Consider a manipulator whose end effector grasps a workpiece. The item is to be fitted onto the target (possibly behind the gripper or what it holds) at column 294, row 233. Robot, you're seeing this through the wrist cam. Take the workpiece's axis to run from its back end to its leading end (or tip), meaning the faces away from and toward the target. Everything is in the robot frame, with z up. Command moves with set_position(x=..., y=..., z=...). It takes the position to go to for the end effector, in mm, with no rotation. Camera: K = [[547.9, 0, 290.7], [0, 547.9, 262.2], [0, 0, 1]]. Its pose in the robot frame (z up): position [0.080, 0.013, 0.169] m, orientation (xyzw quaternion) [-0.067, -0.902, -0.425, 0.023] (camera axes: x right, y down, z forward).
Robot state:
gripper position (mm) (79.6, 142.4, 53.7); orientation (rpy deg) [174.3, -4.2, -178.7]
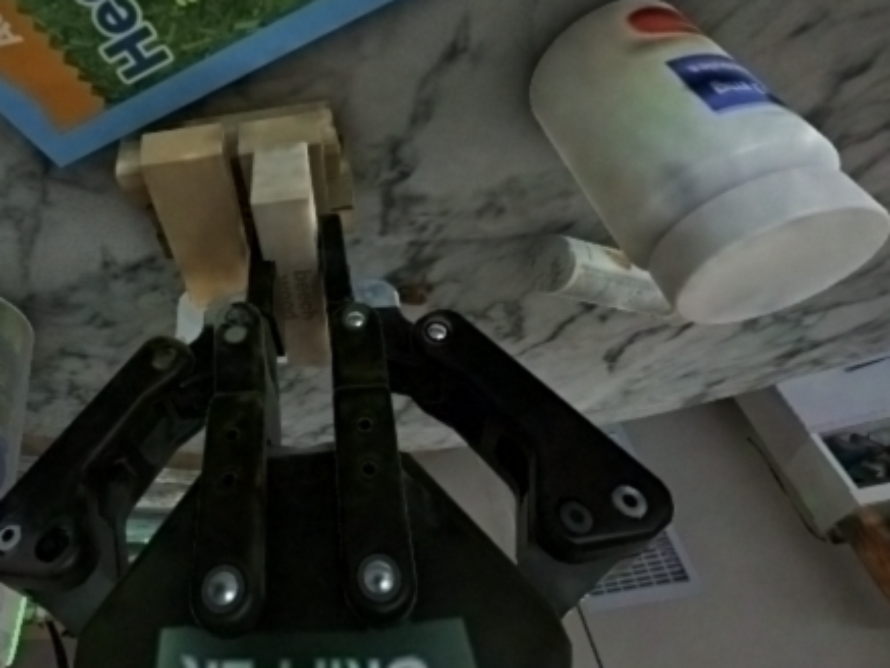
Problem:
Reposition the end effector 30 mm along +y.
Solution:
set_position(x=79.6, y=172.4, z=53.7)
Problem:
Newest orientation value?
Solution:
[174.3, -4.2, -178.7]
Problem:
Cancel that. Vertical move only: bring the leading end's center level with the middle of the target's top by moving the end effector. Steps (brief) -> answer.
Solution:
Now at (79.6, 142.4, 53.7)
Move by (0.0, 0.0, -6.7)
x: 79.6 + 0.0 = 79.6
y: 142.4 + 0.0 = 142.4
z: 53.7 - 6.7 = 47.0
=> set_position(x=79.6, y=142.4, z=47.0)
